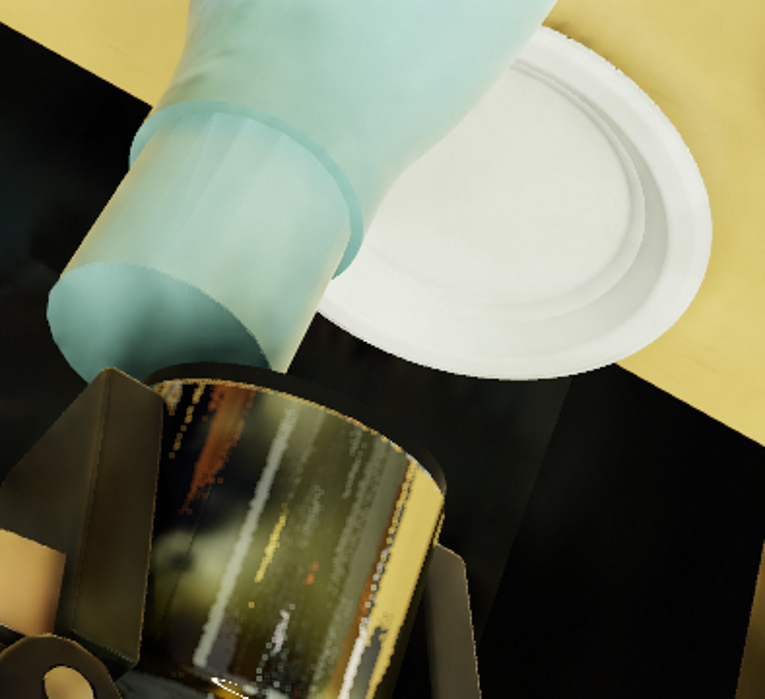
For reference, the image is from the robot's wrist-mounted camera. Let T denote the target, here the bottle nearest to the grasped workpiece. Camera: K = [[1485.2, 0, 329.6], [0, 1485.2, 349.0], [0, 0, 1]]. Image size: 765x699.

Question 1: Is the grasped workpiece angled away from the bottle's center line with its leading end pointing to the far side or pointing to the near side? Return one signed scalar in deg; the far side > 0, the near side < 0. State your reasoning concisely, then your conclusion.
If it were straight, the grasped workpiece would be seen about 56° from end-on
It's seen about 66° from end-on
Its tail end leans 66 - 56 = 10° to the far side, so its leading end points to the near side
=> -10

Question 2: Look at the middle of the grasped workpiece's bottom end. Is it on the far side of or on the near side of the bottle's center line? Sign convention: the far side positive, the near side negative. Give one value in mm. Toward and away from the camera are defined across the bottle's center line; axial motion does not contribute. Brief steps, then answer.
Leading end at [290, 445], bottle at [157, 354]
Gap along the axis ≈ 17.8 mm
Pushed straight on, it lands at [341, 332]
Its miss has a component of 101.8 px to the near side
Scale that way ≈ 4.75 px/mm
Offset = 101.8 / 4.75 = 21.4 mm
=> -21.4

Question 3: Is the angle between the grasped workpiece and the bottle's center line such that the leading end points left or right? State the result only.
Left
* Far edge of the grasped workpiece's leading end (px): [254, 495]
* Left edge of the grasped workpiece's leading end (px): [140, 384]
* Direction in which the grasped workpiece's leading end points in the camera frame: [0.30, -0.83, 0.47]
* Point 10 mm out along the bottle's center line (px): [126, 411]
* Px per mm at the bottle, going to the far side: 4.4
